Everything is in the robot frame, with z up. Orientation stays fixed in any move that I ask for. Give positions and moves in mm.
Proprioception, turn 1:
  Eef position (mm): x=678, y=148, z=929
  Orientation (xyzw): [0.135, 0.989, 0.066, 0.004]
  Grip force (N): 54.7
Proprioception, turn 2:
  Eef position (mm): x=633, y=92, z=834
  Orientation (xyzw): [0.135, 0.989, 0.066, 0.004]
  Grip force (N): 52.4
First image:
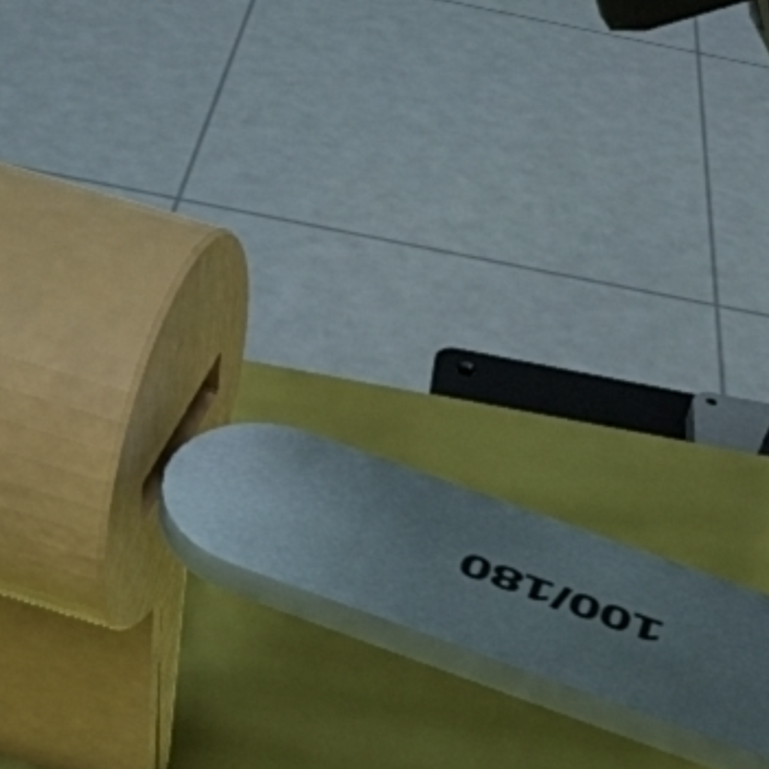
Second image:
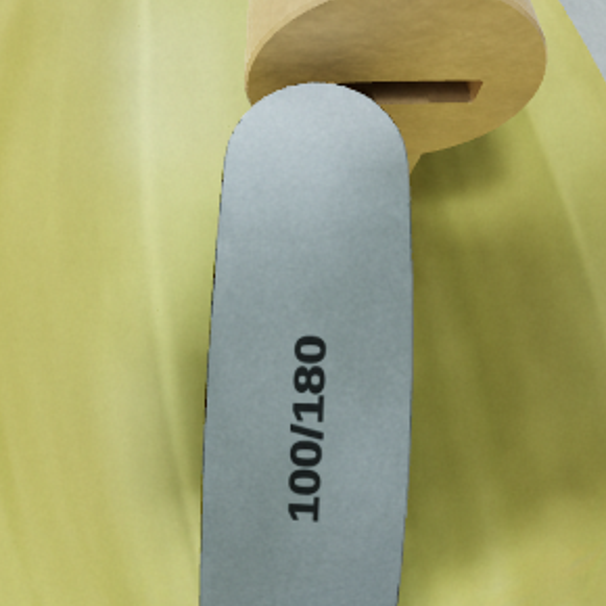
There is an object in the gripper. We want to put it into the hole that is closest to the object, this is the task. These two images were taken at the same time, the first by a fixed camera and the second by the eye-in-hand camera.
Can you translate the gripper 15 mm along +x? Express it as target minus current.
x=15, y=0, z=0
